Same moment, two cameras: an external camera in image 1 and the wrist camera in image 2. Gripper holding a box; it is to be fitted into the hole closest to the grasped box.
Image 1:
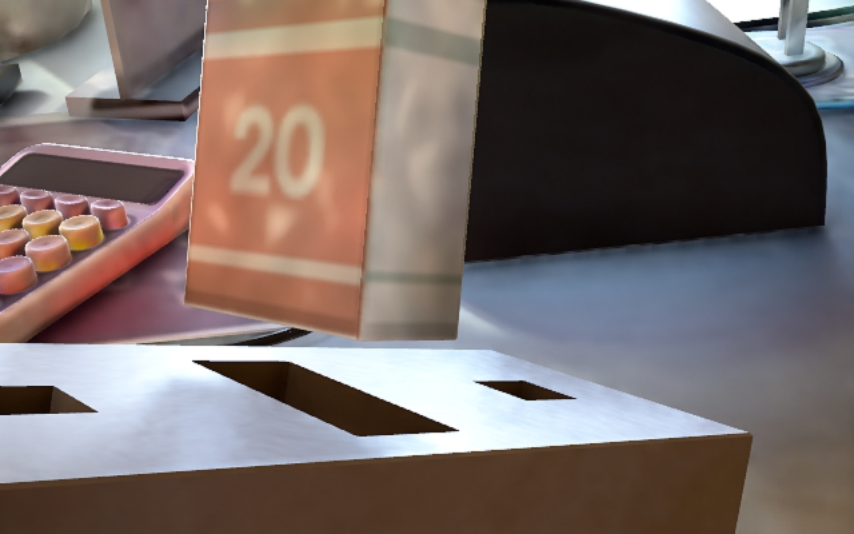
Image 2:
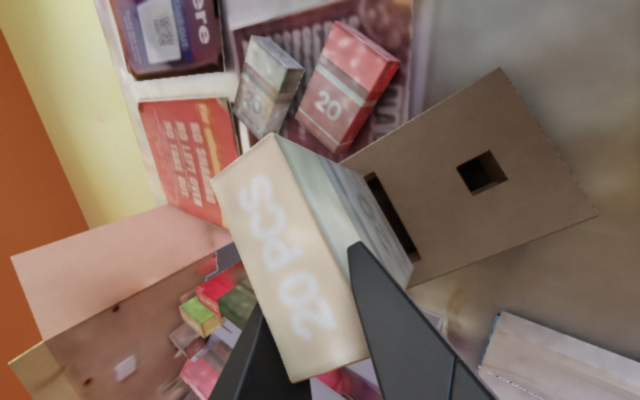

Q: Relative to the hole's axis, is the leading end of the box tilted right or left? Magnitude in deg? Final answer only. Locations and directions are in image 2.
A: 3° right
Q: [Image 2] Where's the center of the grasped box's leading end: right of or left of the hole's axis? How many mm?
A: 3.4 mm left
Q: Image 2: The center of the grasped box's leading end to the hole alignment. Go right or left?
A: right
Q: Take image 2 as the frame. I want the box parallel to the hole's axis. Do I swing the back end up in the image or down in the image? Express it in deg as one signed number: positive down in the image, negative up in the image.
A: 4
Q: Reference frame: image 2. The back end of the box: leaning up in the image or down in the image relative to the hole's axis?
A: up
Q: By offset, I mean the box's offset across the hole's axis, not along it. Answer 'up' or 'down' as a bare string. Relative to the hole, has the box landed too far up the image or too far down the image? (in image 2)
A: down
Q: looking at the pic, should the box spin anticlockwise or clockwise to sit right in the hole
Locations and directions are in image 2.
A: clockwise
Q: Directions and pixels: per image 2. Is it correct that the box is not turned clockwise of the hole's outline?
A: Yes
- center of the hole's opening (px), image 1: (318, 394)
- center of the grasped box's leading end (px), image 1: (313, 321)
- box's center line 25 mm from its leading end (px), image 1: (324, 188)
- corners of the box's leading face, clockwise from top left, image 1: (181, 304), (276, 306), (459, 340), (360, 341)
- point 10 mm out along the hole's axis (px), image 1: (326, 342)
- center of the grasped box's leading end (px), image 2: (367, 229)
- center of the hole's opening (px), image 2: (378, 223)
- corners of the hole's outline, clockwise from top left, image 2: (338, 191), (374, 170), (422, 259), (382, 275)
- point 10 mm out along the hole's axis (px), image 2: (375, 225)
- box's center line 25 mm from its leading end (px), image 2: (354, 233)
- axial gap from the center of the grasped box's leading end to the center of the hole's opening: 14.0 mm
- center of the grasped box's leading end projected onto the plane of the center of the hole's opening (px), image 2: (372, 226)
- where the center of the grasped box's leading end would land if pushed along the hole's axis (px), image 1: (302, 394)
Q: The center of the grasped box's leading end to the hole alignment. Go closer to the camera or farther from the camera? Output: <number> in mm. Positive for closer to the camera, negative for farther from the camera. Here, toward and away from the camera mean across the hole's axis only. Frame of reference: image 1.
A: -2.5
